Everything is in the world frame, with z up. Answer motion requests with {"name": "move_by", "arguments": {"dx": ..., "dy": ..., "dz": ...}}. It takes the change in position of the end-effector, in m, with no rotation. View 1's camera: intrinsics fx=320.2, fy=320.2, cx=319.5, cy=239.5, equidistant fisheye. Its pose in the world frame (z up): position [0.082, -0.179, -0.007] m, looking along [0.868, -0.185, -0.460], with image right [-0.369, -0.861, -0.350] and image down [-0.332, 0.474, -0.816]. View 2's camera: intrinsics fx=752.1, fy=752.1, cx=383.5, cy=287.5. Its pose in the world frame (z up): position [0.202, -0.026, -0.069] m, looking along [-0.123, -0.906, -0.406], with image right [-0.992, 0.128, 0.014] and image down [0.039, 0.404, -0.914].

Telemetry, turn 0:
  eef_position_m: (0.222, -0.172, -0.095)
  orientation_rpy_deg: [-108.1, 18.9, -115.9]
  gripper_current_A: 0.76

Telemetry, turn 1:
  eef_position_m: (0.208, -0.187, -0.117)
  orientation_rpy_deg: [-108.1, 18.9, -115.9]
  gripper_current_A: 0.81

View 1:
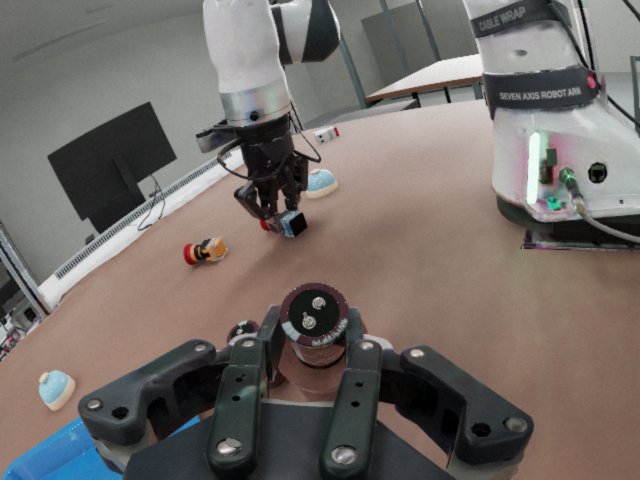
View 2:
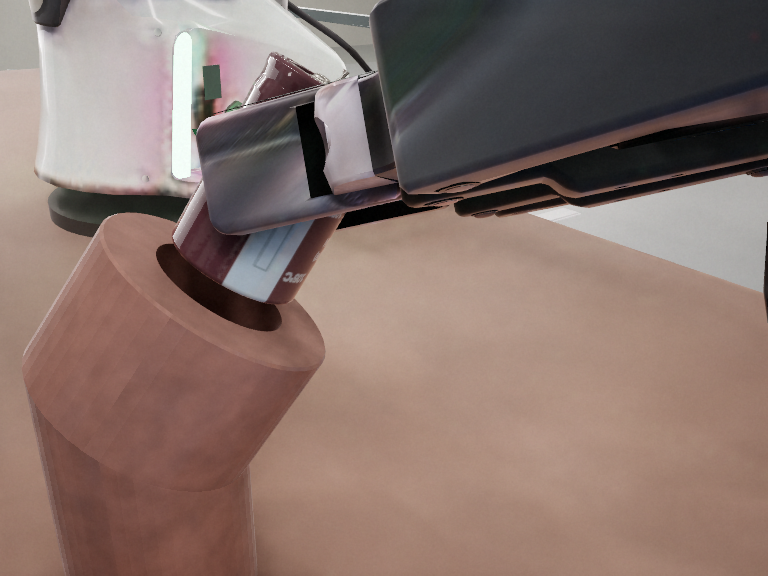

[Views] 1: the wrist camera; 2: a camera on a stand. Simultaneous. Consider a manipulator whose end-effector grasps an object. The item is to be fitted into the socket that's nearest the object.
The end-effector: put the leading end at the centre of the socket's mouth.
{"name": "move_by", "arguments": {"dx": 0.003, "dy": 0.000, "dz": -0.004}}
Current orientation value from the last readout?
[-108.1, 18.9, -115.9]
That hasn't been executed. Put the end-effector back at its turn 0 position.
{"name": "move_by", "arguments": {"dx": 0.014, "dy": 0.015, "dz": 0.022}}
